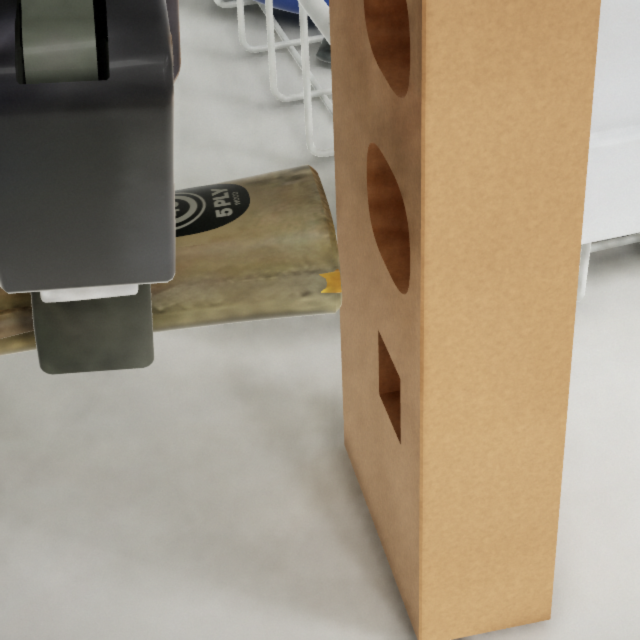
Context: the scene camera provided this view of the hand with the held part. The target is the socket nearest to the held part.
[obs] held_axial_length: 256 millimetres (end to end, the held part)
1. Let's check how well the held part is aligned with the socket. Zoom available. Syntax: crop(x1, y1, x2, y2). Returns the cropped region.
crop(60, 10, 430, 380)
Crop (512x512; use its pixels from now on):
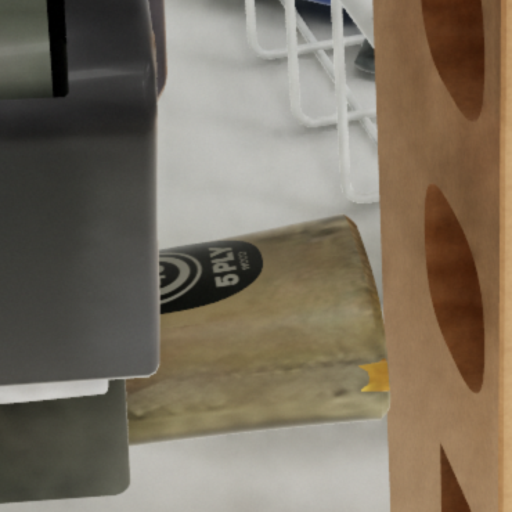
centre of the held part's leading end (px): [373, 314]
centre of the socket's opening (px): [453, 287]
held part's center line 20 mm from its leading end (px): [240, 332]
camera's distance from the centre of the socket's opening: 30.9 cm
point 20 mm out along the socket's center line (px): [325, 307]
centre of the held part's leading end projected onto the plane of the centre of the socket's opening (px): [459, 300]
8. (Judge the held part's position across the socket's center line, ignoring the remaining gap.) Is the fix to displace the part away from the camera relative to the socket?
Yes
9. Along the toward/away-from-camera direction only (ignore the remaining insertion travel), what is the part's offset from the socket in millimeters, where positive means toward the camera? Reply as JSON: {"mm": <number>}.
{"mm": 3.3}
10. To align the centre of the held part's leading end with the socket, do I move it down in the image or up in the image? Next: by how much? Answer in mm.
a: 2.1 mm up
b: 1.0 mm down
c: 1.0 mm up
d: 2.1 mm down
a
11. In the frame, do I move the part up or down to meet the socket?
up
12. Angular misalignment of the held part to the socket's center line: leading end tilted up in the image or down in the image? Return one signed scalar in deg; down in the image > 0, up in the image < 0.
1
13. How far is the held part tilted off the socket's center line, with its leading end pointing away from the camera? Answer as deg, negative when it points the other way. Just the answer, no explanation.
-5
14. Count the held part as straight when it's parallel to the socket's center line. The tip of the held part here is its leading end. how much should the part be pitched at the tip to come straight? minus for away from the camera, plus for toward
-5°
